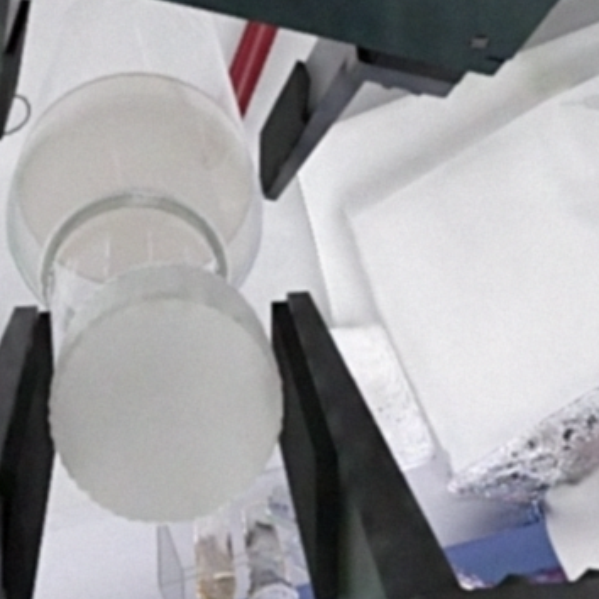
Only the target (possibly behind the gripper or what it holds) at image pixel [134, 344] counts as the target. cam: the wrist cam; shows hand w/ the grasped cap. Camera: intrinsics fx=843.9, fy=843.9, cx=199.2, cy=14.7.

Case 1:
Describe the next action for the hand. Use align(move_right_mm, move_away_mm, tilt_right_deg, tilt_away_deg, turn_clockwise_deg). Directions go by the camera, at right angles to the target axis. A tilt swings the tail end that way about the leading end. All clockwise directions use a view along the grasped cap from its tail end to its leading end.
align(-5.7, 0.0, 0, 16, 0)
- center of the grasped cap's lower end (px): (165, 364)
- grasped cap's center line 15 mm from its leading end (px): (166, 401)
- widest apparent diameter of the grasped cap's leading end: 212 px
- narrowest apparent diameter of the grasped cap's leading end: 205 px
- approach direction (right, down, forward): [-0.07, -0.28, 0.96]
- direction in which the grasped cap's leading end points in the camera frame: [-0.06, 0.00, 1.00]
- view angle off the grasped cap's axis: 22°
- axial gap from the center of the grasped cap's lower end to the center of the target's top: 6.0 mm
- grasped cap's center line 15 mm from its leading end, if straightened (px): (167, 424)
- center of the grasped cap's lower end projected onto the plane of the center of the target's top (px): (164, 343)
